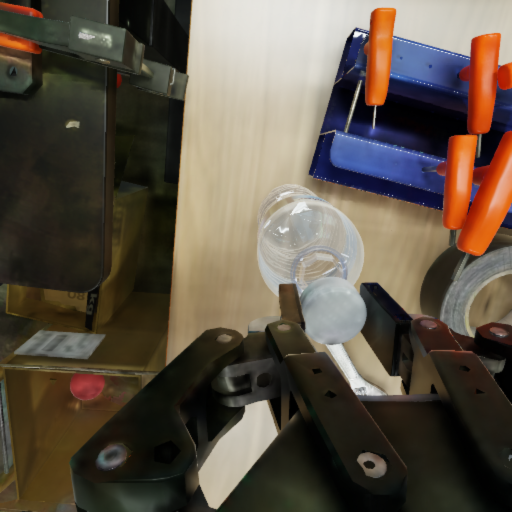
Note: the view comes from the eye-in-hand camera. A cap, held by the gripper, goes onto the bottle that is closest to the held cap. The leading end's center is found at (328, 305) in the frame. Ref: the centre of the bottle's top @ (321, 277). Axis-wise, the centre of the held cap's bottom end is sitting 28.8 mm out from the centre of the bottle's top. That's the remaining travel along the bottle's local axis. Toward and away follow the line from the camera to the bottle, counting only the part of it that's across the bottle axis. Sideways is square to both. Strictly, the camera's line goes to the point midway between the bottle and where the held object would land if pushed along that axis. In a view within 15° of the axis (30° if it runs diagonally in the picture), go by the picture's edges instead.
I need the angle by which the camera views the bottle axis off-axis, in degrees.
20.6°

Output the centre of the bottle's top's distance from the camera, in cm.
19.4 cm

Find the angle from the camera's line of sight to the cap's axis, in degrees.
32.8°

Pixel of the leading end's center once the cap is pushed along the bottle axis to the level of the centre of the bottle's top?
(319, 282)

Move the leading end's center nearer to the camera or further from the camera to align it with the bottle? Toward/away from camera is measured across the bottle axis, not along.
Nearer

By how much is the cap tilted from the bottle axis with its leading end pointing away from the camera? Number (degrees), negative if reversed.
-8.1

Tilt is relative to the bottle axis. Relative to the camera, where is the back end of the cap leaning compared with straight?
Away from the camera
